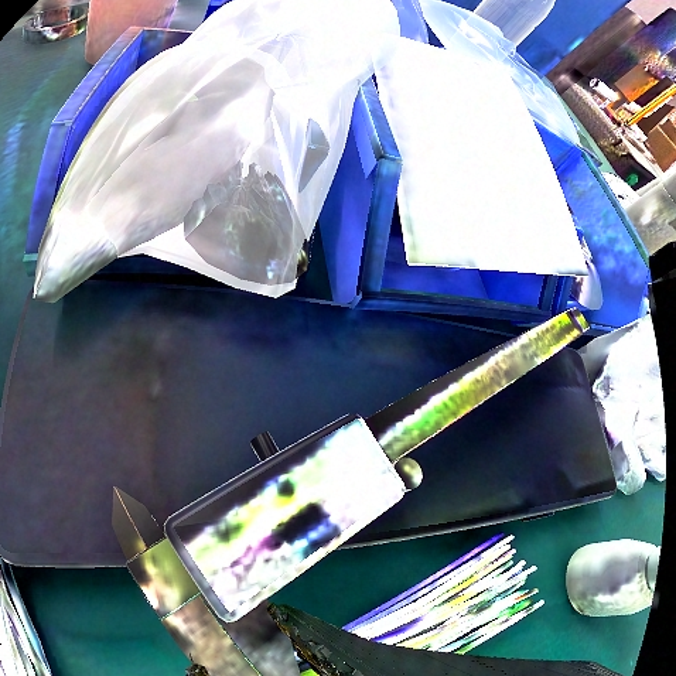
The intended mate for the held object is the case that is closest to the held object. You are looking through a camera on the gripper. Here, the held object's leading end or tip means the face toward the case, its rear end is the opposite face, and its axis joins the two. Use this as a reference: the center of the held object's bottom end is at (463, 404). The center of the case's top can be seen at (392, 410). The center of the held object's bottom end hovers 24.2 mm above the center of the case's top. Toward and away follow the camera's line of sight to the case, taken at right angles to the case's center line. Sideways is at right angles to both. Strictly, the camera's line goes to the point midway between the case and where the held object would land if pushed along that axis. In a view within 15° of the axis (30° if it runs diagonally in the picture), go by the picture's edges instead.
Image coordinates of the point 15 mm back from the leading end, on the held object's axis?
(488, 389)
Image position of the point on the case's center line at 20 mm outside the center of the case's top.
(416, 392)
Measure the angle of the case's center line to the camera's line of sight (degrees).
35°
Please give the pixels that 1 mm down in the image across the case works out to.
2.5
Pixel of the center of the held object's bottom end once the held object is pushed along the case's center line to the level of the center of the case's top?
(429, 424)
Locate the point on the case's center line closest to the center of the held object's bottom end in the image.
(422, 387)
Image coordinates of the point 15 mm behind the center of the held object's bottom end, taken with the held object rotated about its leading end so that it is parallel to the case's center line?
(488, 389)
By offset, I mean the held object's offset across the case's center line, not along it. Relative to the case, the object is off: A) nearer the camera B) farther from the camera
B
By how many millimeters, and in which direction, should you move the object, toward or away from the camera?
12 mm toward the camera
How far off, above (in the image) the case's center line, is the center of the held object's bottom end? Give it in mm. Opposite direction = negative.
-14
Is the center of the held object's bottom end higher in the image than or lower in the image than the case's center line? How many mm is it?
Lower, 14 mm
